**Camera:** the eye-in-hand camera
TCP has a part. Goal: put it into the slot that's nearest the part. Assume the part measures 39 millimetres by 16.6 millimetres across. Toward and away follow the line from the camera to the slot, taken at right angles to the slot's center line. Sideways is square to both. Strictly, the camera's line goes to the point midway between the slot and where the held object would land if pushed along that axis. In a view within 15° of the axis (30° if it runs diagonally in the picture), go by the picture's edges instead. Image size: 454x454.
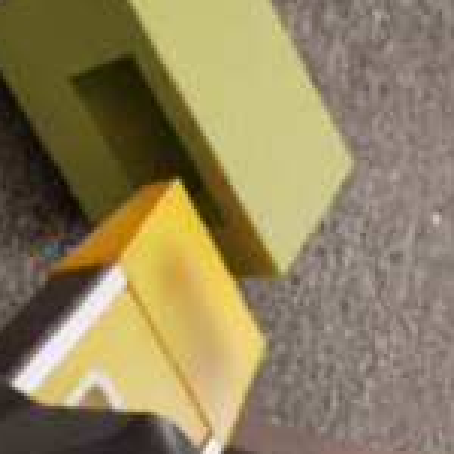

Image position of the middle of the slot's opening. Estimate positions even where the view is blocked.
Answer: (147, 150)

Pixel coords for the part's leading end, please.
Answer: (206, 263)

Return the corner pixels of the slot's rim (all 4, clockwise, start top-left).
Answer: (67, 77), (131, 53), (228, 225), (160, 235)

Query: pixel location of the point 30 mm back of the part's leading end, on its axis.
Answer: (134, 360)

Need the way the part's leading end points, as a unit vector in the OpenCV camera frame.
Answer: [0.56, -0.45, 0.69]

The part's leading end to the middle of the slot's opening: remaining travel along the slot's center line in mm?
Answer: 9.2 mm

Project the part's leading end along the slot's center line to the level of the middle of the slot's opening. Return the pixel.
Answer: (226, 236)

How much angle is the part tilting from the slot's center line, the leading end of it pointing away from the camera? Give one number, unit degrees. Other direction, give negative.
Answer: 4

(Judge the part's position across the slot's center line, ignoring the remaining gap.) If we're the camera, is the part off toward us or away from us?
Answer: away from us

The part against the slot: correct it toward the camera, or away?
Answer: toward the camera

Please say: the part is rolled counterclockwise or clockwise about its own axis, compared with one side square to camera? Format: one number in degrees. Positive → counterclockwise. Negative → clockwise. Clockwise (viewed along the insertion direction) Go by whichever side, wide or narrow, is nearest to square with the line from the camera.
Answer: -34
